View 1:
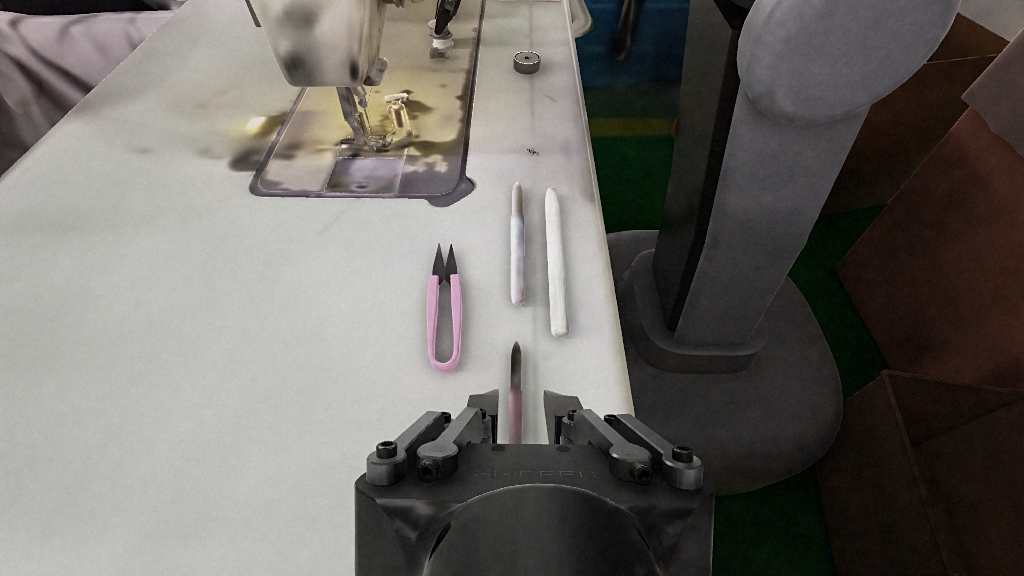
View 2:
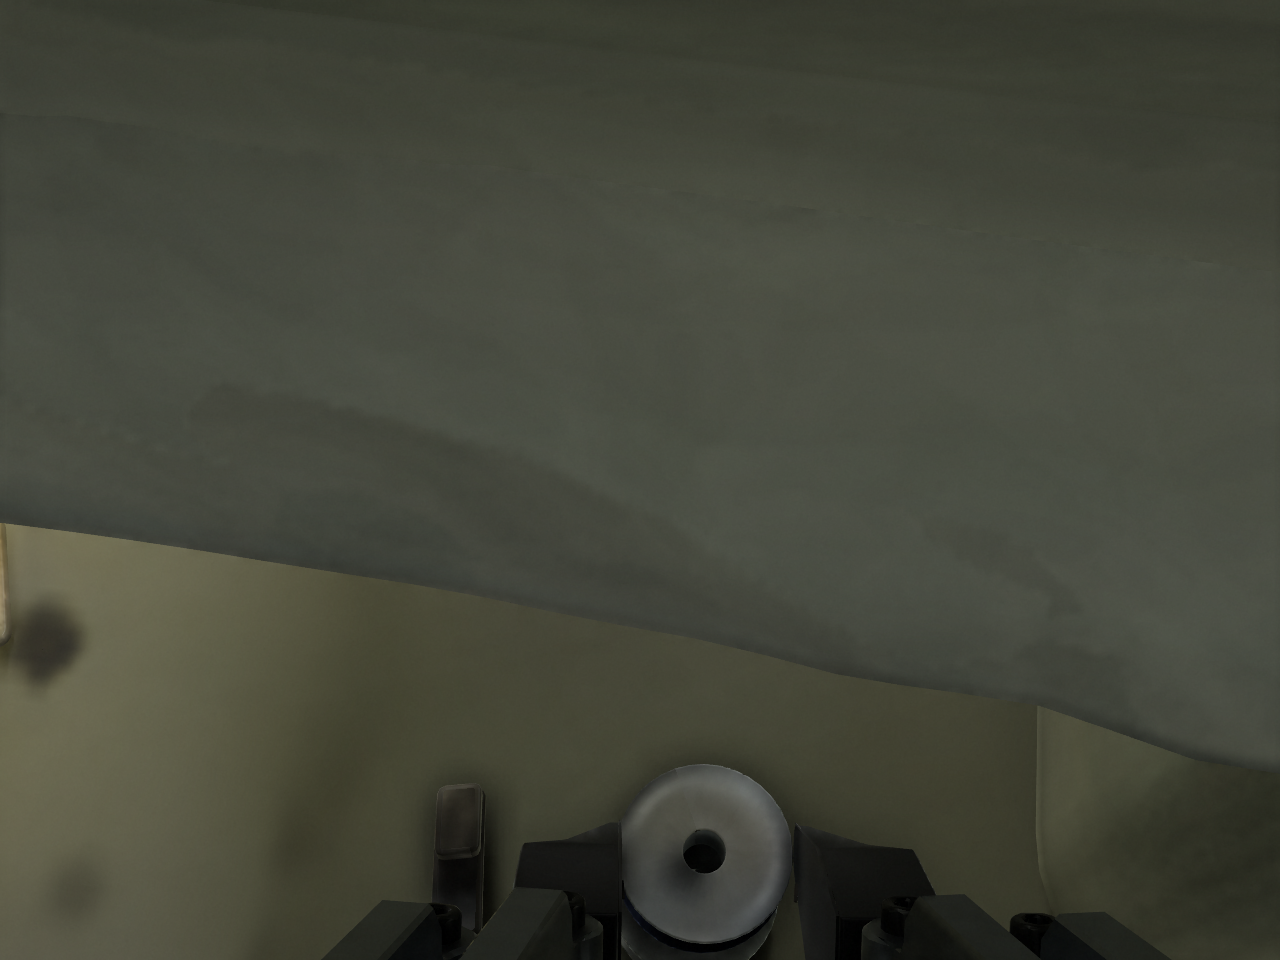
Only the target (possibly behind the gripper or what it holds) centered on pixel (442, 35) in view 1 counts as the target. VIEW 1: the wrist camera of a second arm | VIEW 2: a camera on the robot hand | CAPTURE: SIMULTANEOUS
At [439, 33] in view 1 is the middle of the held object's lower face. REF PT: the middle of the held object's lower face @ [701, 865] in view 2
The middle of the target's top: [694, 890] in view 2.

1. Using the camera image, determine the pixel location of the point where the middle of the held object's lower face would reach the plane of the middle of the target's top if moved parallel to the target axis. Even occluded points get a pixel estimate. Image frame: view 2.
[700, 867]
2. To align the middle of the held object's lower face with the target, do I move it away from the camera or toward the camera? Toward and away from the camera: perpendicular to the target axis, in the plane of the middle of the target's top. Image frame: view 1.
Toward
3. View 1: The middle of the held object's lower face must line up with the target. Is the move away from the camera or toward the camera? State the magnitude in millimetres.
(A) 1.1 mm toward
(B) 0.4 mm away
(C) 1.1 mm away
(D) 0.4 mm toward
A
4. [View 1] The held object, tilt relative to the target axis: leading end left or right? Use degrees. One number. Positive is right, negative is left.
1.8
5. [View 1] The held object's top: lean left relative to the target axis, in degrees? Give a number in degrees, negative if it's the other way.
1.8
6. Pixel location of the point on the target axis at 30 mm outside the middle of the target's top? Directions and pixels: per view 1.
[439, 7]
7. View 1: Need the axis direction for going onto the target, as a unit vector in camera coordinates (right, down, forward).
[-0.02, 0.60, 0.80]
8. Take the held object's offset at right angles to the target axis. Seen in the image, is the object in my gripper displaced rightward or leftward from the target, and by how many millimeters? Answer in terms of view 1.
Leftward, 3.3 mm
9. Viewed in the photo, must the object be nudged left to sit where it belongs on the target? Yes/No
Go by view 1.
No
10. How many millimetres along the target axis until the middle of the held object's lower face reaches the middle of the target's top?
2.0 mm
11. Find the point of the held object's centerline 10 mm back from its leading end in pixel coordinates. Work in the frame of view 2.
[704, 852]
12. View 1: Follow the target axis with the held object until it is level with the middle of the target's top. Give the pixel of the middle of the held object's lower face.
[439, 34]
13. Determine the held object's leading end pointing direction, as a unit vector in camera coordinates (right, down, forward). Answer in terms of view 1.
[0.01, 0.58, 0.82]
